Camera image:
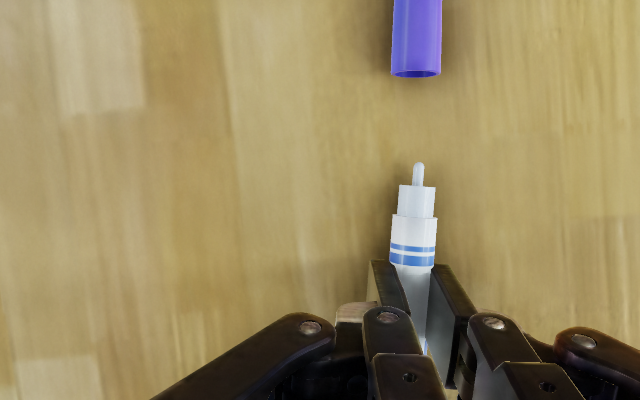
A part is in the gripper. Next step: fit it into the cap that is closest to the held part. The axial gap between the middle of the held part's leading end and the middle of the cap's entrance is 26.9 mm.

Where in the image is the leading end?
[419, 162]
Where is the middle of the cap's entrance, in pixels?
[415, 74]
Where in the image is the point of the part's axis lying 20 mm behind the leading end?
[414, 224]
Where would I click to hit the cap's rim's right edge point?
[436, 74]
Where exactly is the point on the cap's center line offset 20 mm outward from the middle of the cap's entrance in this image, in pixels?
[413, 139]
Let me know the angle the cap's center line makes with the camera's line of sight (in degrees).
80.9
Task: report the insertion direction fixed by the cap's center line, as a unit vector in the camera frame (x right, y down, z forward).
[0.02, -1.00, -0.08]
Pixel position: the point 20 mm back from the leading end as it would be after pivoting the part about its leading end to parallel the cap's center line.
[417, 224]
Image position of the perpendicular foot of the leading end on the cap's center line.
[412, 161]
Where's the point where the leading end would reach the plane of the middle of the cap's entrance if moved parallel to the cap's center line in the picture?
[422, 75]
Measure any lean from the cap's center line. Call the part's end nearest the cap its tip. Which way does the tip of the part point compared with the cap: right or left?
Right
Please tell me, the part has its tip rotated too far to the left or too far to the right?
Too far to the right.
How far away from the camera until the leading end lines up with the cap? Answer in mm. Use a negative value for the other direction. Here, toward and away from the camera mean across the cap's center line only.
-3.5
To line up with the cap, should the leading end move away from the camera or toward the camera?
Toward
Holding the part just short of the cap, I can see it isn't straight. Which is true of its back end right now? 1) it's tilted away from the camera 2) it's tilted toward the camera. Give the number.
2
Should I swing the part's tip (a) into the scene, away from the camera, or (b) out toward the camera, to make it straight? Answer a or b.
b
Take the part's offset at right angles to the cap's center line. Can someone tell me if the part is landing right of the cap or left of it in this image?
It's landing right of it.
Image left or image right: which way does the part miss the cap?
Image right
